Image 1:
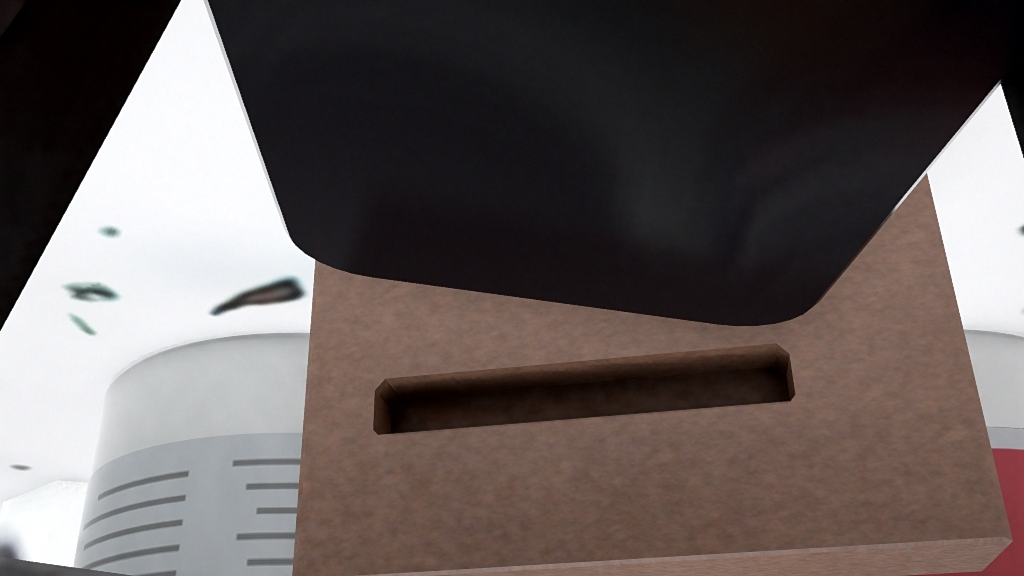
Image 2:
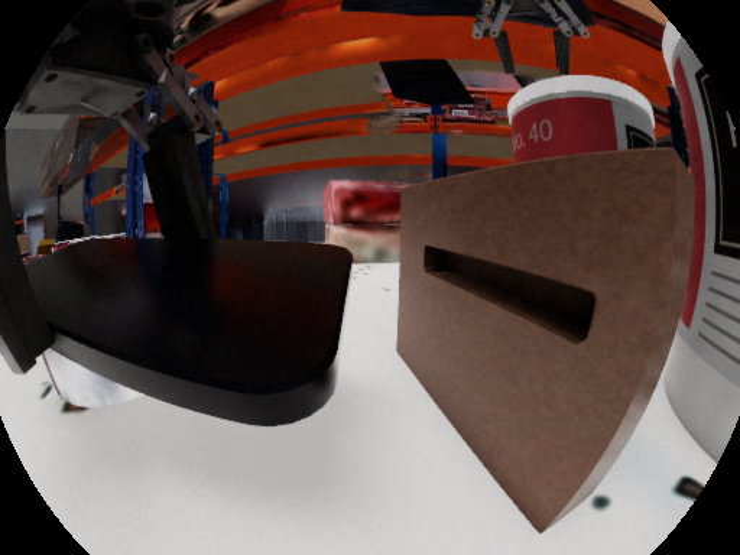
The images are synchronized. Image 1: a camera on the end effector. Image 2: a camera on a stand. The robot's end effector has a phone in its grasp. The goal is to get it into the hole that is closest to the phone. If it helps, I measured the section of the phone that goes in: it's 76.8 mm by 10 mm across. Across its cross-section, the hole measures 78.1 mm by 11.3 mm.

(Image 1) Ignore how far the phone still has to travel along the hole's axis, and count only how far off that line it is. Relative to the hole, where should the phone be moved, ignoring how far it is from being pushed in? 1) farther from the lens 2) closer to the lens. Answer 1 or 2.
2
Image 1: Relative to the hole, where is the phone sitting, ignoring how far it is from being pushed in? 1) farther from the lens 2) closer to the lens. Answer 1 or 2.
1
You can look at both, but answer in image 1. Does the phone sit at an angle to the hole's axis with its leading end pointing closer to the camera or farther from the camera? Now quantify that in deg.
8° farther
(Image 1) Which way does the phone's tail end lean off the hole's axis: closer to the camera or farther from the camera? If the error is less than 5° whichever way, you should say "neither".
closer
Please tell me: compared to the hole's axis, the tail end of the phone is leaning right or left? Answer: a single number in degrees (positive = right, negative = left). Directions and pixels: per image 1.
12
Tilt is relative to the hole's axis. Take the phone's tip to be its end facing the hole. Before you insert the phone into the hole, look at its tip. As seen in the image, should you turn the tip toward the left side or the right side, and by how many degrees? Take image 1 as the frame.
The right side, 12 degrees
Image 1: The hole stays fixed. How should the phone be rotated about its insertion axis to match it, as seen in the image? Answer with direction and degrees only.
counterclockwise 9 degrees
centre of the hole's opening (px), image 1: (576, 389)
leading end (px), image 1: (545, 275)
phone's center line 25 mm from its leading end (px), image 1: (560, 200)
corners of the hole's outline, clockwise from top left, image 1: (375, 379), (787, 342), (796, 400), (372, 435)
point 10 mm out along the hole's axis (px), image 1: (569, 369)
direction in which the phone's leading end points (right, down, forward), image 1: [-0.05, 0.39, 0.92]
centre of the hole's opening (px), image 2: (479, 278)
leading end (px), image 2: (347, 300)
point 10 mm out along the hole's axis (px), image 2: (451, 279)
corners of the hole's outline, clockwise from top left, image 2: (424, 244), (597, 293), (584, 348), (423, 271)
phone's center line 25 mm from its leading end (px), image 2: (254, 293)
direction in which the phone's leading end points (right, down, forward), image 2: [1.00, 0.07, 0.03]
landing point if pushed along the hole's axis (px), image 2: (477, 290)
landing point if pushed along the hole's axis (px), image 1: (578, 369)
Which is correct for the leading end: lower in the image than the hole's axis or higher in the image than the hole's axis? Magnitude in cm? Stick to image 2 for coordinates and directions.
0.37 cm lower
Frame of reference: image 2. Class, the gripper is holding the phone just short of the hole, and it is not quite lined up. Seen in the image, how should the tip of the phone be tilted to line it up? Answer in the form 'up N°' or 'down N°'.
up 8°
